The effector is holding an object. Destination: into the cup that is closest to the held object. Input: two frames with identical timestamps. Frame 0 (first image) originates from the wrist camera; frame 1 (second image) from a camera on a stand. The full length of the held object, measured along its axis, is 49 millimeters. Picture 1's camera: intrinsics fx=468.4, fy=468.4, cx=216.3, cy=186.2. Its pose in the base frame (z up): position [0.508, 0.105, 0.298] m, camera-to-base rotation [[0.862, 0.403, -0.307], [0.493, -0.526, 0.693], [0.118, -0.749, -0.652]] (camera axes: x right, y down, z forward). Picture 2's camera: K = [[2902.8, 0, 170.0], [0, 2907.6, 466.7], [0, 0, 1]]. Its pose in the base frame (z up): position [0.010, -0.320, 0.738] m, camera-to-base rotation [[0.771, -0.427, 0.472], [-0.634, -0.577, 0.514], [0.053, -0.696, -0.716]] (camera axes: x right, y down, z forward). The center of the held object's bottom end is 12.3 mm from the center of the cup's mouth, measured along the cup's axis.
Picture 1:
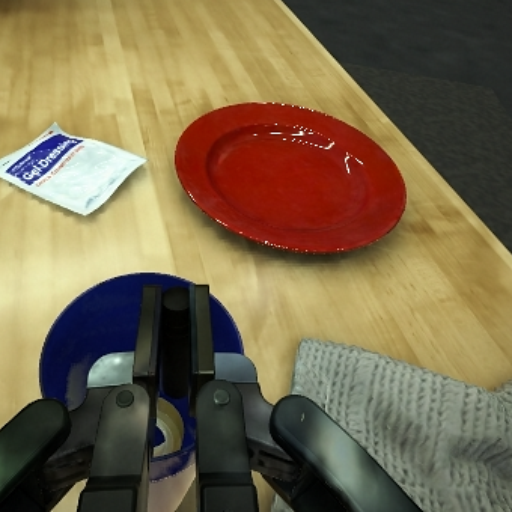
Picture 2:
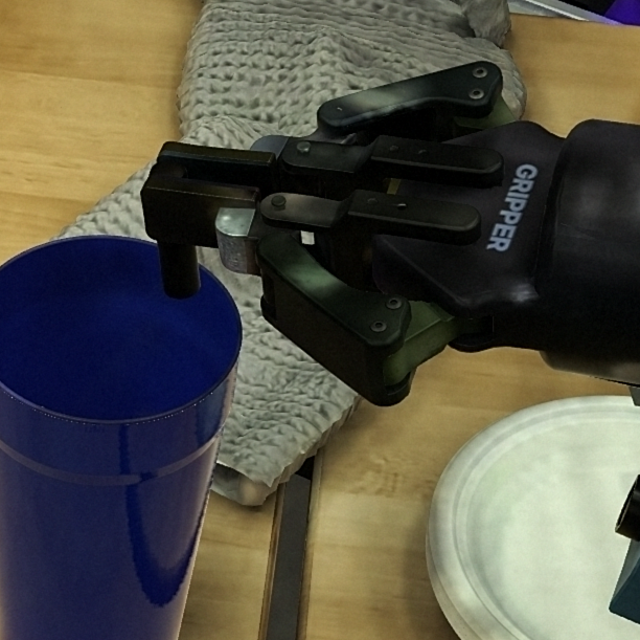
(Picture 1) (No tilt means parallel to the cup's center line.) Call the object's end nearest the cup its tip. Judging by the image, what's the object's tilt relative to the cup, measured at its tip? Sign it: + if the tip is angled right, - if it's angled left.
4°

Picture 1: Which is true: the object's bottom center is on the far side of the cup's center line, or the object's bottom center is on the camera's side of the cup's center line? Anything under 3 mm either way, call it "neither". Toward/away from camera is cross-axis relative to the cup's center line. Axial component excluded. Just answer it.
camera's side

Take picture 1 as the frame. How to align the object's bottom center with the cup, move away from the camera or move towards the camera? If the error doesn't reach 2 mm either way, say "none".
away

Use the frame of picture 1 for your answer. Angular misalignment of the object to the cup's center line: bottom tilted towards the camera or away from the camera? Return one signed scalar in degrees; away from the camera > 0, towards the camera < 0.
-8

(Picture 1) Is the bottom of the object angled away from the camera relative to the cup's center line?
no
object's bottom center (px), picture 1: (177, 384)
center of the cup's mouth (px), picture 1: (145, 352)
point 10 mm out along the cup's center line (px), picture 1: (145, 339)
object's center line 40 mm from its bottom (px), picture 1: (177, 314)
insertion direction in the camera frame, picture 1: [-0.12, 0.75, 0.65]
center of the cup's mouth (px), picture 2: (105, 325)
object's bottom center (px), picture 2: (181, 286)
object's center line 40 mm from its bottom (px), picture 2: (169, 191)
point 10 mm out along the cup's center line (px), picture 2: (107, 302)
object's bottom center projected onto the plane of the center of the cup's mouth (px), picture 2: (179, 314)
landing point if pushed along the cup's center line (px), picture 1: (175, 399)

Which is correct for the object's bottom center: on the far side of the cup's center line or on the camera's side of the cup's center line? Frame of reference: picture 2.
far side

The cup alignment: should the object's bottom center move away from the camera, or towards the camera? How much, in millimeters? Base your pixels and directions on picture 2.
towards, 7.2 mm
